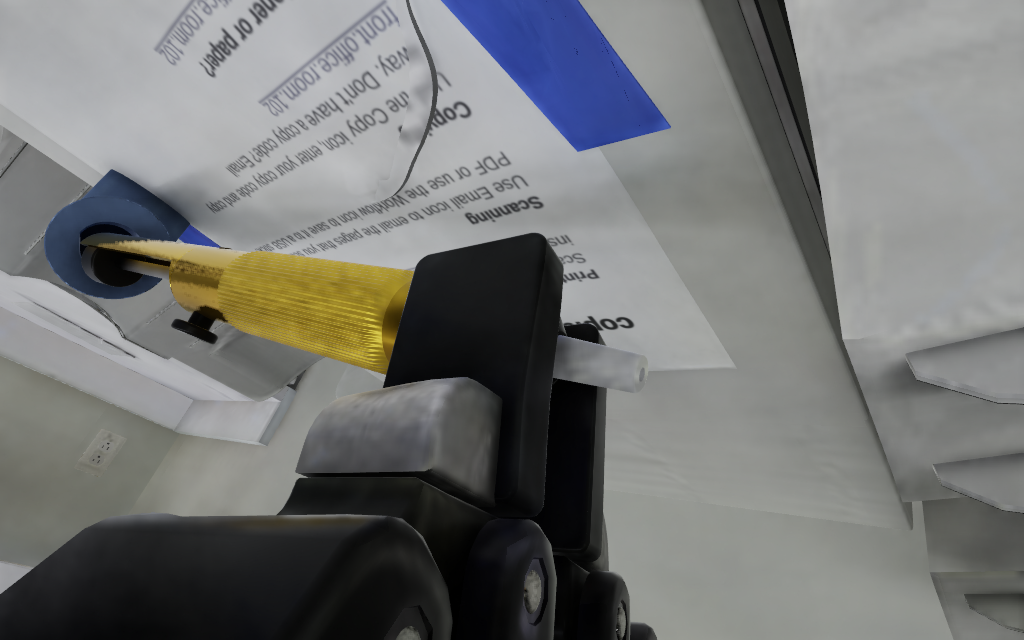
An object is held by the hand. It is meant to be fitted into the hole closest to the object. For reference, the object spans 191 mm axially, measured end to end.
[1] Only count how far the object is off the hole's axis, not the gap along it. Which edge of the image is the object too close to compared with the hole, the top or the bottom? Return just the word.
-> bottom
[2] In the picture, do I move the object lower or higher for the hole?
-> Move it higher in the picture.
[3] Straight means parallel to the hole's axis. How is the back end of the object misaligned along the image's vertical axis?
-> Tilted down
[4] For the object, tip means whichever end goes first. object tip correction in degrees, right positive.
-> 16
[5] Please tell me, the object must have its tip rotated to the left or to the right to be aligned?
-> To the right.
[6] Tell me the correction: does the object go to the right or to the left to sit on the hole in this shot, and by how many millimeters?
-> To the right, 1 millimeter
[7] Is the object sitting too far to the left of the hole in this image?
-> Yes
